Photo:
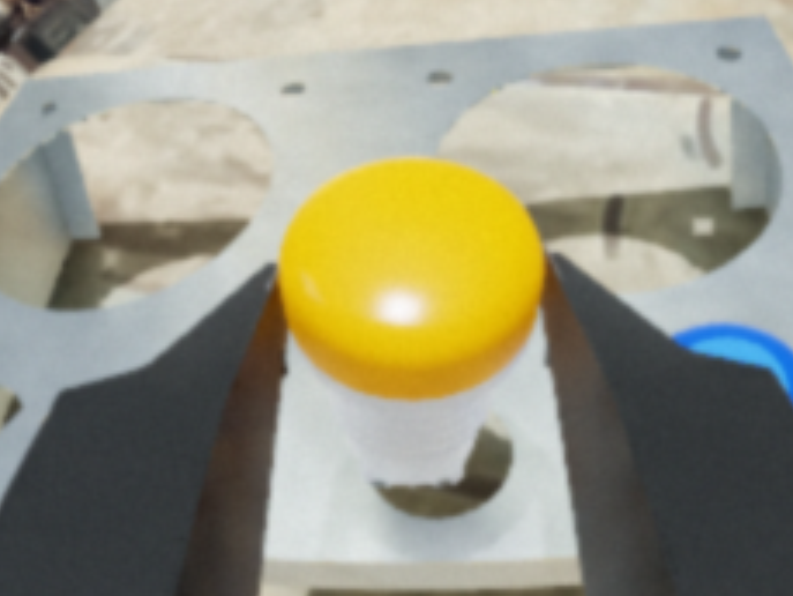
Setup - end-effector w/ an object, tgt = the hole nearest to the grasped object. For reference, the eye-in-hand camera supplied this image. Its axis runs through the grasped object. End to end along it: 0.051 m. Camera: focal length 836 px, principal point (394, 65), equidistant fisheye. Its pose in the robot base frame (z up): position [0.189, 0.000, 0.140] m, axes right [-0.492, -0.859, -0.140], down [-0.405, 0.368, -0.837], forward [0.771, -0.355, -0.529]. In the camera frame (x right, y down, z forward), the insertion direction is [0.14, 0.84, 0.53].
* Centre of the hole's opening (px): (439, 455)
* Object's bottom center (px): (411, 455)
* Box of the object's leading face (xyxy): [362, 420, 461, 490]
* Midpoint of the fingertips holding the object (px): (410, 267)
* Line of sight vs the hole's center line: 31 degrees
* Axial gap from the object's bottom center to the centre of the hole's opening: 2.2 mm
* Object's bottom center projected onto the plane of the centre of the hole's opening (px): (413, 462)
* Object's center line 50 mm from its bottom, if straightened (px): (349, 203)
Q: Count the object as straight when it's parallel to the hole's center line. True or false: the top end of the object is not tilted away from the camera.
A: True
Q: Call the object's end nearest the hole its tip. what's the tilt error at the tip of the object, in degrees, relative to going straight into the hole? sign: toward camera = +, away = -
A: -7°
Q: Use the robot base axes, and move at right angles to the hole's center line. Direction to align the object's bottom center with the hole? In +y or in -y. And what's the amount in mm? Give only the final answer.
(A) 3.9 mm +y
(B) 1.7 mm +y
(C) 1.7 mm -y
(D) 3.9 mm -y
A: D
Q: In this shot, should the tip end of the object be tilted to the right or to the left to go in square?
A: It should be tilted to the right.
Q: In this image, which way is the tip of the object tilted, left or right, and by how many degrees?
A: Left, 6 degrees
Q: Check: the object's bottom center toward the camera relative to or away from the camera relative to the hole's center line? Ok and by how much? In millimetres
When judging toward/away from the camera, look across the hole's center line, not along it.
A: Toward, 0.3 mm
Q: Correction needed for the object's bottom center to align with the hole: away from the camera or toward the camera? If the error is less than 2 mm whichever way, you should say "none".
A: none
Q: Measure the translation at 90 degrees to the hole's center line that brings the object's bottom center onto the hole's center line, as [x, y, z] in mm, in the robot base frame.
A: [-1.1, -3.9, 0.0]
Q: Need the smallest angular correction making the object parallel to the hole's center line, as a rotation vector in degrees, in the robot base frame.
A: [-4, 8, 0]
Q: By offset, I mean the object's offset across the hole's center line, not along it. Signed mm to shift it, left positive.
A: -4.0 mm
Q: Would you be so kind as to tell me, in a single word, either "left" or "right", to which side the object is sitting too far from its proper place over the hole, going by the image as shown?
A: left
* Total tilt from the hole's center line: 9 degrees
